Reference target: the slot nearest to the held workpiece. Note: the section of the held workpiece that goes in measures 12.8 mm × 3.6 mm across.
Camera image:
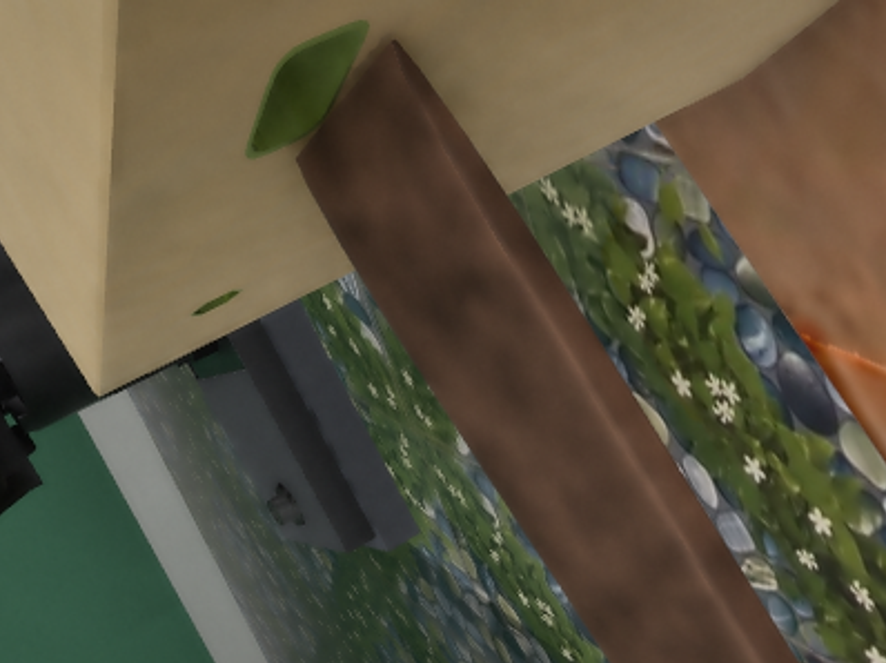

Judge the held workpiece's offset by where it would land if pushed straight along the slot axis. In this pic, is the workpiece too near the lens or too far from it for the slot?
Too far

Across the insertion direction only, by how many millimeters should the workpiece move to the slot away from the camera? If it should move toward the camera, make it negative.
-1.6 mm

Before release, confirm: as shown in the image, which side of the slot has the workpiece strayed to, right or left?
Right

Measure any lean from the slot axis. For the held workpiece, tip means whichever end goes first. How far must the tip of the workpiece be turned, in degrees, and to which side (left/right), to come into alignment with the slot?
3.2 degrees, right
